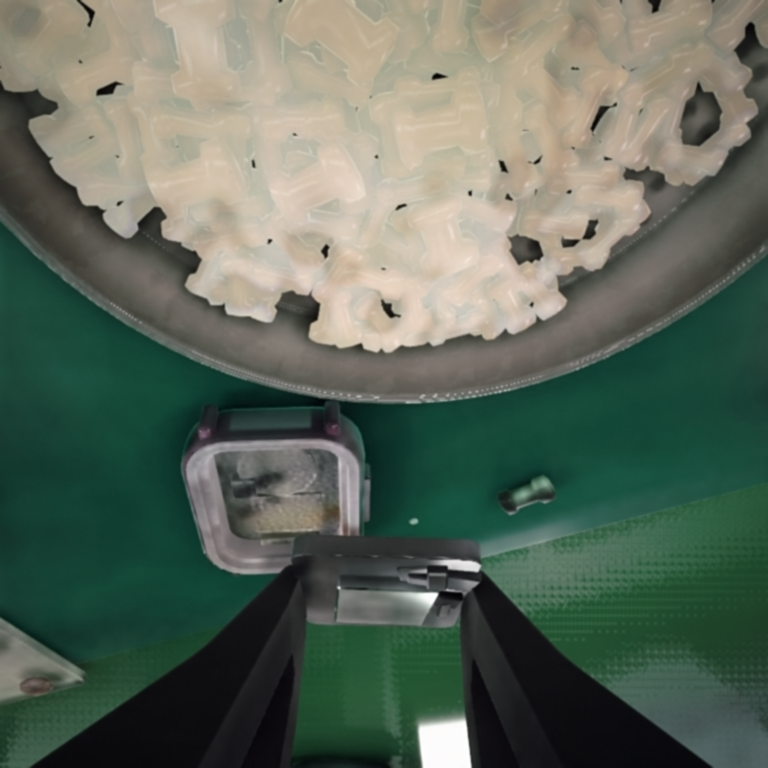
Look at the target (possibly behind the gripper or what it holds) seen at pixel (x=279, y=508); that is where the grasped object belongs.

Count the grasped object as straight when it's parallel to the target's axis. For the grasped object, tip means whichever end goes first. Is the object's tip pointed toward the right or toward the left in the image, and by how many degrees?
Toward the right, 5°
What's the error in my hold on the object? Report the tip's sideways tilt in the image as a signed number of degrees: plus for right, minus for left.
5°
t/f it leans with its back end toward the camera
false
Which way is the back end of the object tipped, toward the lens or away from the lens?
Away from the lens
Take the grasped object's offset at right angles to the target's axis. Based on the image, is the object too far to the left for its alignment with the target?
No
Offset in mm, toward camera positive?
10 mm
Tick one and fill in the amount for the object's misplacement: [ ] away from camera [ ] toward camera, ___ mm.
Toward camera, 10 mm
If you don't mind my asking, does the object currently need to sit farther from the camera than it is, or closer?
farther
